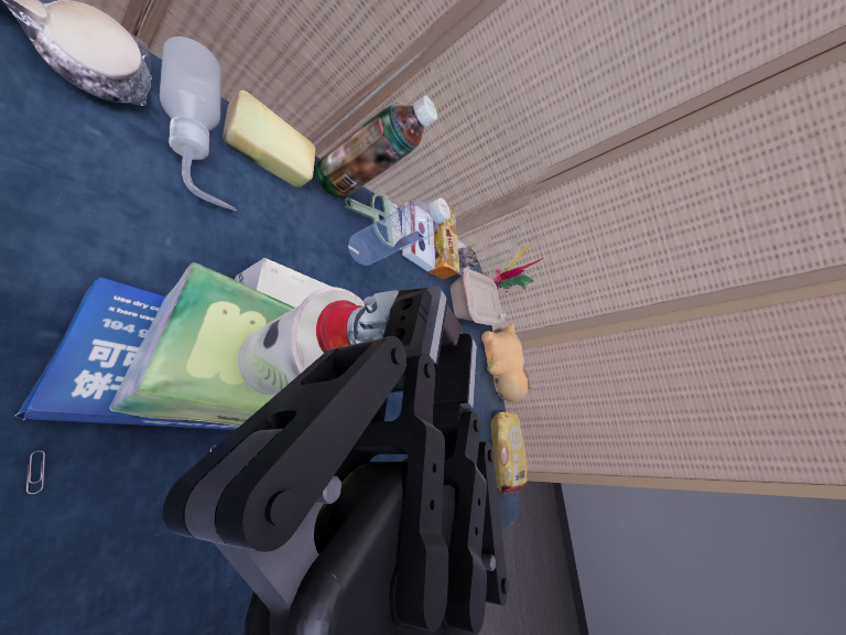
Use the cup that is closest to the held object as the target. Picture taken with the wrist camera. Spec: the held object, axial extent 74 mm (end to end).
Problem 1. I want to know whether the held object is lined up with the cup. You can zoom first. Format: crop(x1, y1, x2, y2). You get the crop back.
crop(160, 120, 480, 440)
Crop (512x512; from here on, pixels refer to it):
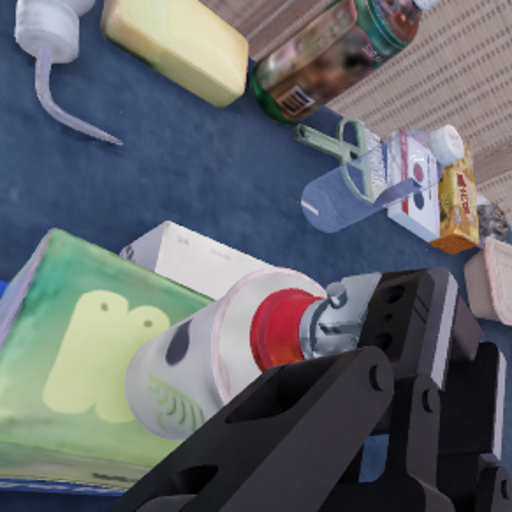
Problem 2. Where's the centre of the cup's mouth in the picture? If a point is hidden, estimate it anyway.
(294, 355)
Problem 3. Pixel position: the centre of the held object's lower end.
(287, 338)
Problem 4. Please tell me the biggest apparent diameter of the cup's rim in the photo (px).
171
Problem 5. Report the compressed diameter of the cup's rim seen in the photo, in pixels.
132
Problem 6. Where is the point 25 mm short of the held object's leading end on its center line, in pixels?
(336, 334)
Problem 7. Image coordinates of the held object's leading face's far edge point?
(321, 329)
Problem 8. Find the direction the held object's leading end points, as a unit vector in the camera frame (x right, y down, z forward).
[-0.83, 0.07, 0.56]
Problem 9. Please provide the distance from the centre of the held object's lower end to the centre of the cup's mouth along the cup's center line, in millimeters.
10.0
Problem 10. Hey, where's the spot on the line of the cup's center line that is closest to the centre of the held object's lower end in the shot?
(311, 351)
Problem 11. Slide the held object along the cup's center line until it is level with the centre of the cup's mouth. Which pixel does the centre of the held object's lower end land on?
(271, 343)
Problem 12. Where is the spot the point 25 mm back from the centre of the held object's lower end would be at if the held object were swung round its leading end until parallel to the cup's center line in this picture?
(334, 323)
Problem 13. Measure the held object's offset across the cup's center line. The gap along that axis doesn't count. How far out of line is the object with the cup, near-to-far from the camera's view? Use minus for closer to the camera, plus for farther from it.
-9.6 mm
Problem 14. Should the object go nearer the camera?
No
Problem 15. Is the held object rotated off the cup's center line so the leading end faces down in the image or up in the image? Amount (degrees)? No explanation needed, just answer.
9° up
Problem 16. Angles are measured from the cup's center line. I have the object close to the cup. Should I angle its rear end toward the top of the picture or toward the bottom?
Top
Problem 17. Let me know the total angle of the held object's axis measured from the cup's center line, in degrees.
9
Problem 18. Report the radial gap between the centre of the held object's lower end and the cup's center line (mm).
12.1
